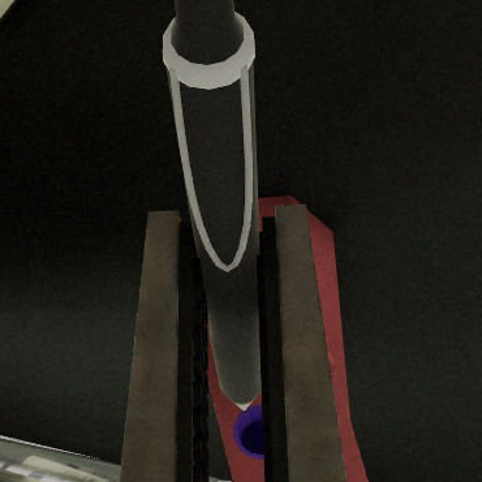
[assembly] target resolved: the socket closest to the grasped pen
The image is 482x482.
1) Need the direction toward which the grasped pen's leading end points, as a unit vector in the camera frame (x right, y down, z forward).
[0.05, 0.43, 0.90]
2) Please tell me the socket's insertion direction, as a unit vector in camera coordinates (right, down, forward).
[0.05, 0.29, 0.96]
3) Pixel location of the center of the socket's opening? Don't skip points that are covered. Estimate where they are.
(260, 431)
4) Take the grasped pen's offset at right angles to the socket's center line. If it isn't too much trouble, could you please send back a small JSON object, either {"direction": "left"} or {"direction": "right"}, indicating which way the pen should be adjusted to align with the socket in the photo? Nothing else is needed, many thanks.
{"direction": "right"}
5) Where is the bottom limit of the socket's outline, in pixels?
(260, 454)
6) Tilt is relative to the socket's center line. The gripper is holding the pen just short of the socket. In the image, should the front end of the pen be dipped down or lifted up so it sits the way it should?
up
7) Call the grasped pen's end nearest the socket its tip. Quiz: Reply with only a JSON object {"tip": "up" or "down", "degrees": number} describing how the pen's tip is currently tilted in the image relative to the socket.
{"tip": "down", "degrees": 9}
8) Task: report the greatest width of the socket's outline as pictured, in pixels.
46
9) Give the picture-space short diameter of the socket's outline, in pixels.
44
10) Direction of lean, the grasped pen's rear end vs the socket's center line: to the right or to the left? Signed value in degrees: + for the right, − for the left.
0
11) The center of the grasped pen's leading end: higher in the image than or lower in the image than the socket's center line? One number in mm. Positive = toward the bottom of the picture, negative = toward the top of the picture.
-4.2
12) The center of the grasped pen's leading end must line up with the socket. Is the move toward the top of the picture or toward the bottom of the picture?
Down
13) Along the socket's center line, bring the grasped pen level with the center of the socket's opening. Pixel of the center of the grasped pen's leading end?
(244, 413)
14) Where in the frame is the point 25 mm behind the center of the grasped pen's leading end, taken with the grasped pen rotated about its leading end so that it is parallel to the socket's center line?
(241, 392)
